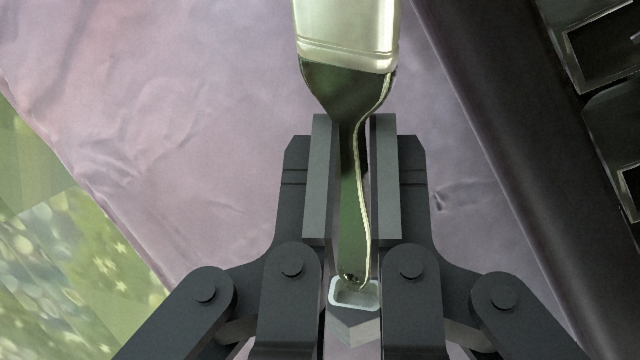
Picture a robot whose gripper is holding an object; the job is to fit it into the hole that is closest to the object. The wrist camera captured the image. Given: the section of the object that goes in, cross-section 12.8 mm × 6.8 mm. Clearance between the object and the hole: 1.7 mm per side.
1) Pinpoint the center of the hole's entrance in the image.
x=355, y=292

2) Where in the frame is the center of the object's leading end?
x=355, y=285

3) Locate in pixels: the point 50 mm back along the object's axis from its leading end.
x=352, y=204

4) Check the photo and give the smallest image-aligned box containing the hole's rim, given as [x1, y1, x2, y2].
[332, 277, 378, 308]

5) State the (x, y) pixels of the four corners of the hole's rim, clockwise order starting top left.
x=336, y=277, x=378, y=283, x=374, y=308, x=332, y=301

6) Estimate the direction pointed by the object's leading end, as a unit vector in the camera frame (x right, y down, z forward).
[0.07, 0.64, 0.77]

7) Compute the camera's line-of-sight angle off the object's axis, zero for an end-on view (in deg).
29 degrees

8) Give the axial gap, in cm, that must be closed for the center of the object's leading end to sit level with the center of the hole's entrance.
0.25 cm

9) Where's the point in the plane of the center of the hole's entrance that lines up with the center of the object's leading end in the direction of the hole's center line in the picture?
x=355, y=287

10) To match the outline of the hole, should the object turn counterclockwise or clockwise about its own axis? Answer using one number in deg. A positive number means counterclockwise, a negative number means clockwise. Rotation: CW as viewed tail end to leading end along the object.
11

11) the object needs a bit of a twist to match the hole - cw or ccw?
ccw

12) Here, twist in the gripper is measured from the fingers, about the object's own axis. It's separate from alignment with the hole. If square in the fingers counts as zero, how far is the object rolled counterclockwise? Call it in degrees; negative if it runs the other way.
-19

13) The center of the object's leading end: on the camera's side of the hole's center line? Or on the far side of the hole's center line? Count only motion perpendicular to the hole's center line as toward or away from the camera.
Far side

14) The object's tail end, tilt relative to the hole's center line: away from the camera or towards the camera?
Away

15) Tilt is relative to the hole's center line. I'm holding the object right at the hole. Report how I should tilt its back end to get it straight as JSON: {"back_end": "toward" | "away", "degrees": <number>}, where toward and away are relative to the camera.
{"back_end": "toward", "degrees": 5}
